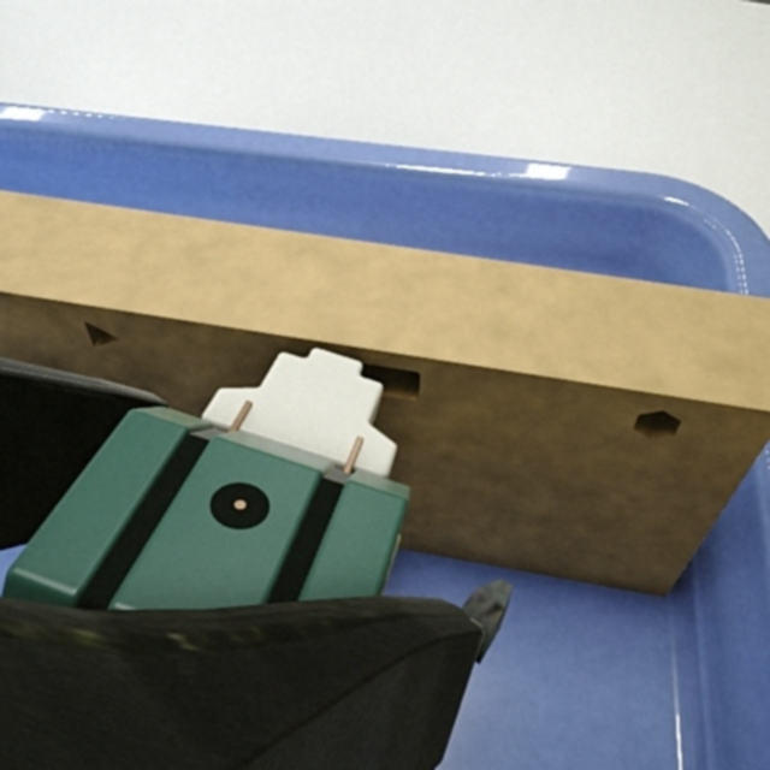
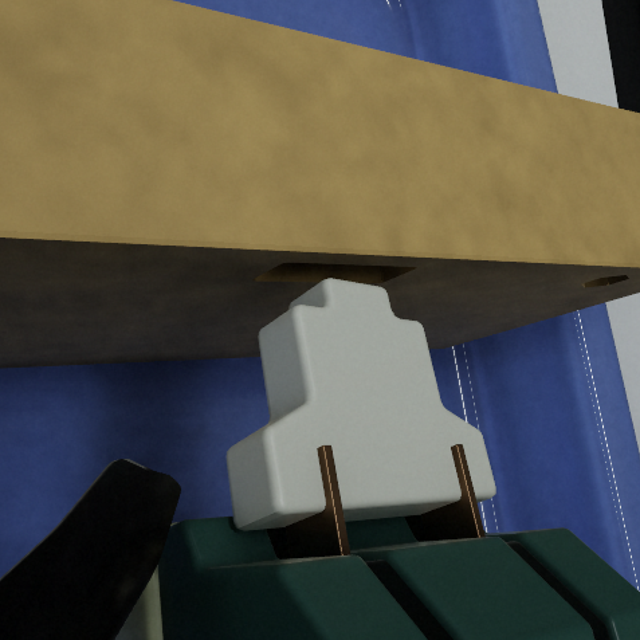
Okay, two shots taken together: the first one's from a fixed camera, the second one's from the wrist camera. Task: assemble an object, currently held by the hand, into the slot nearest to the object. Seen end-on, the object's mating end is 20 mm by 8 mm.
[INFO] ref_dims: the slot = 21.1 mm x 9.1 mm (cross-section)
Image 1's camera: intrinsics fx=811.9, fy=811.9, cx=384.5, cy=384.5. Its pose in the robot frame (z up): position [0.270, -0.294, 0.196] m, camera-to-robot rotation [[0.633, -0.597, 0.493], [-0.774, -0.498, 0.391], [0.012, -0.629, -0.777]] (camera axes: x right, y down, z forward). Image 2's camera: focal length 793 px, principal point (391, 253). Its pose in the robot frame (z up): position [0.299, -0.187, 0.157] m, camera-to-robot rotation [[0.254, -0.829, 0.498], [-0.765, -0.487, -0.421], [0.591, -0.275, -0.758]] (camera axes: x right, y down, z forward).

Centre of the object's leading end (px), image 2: (337, 294)
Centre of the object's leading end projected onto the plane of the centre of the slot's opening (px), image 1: (341, 351)

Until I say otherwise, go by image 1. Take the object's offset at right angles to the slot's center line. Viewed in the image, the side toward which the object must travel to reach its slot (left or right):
Right

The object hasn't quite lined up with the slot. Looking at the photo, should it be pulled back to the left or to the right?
It should be pulled back to the right.
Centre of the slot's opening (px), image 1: (367, 378)
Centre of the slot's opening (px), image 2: (336, 273)
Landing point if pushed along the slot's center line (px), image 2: (332, 258)
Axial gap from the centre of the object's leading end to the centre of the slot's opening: 4.5 mm
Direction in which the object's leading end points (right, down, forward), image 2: [-0.20, -0.88, 0.43]
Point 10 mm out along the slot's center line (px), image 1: (356, 418)
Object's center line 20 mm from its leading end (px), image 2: (368, 457)

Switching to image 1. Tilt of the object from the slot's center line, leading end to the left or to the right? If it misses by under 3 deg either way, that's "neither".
Right

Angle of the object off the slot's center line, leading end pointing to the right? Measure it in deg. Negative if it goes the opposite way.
6

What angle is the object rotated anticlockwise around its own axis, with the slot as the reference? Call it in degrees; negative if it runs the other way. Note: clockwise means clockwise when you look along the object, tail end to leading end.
-8
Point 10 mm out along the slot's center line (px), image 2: (346, 348)
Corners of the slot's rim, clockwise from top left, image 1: (314, 355), (420, 372), (418, 401), (316, 384)
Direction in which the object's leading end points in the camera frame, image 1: [0.25, -0.61, 0.75]

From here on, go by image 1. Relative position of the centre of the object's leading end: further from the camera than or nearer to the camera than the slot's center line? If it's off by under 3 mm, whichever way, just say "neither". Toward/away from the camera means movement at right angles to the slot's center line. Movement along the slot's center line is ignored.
Nearer

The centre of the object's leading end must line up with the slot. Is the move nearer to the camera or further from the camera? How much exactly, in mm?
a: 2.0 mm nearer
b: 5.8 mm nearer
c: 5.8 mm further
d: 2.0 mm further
c
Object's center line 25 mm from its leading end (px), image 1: (291, 458)
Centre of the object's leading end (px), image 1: (335, 369)

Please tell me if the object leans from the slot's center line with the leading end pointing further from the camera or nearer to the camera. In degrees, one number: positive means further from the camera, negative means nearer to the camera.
11
